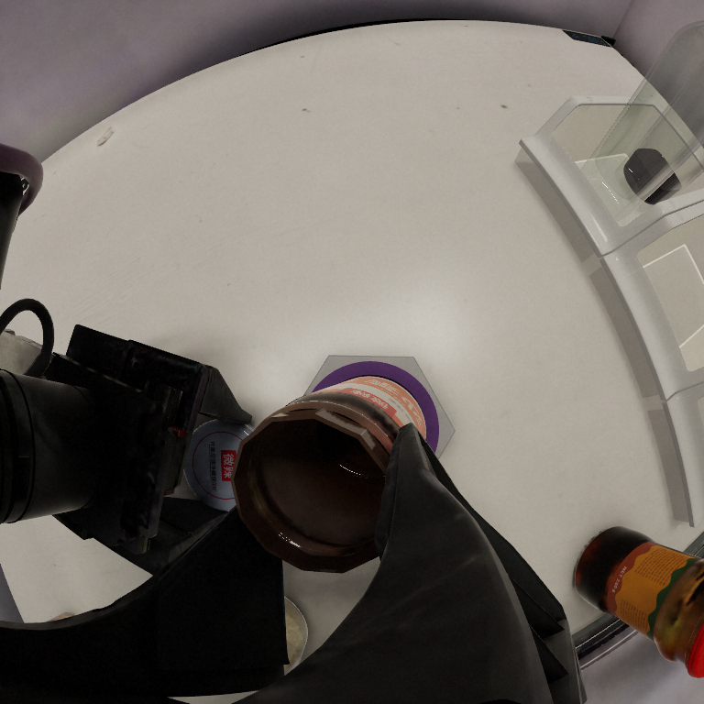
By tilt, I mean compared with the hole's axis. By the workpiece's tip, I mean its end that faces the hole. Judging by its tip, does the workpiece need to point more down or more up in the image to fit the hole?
down

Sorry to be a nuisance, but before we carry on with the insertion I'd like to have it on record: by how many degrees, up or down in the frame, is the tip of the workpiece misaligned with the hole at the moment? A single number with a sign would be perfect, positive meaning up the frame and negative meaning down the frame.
+12°

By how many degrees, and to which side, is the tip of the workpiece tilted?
12° to the right

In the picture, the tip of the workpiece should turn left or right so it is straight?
left

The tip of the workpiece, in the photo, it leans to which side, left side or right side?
right
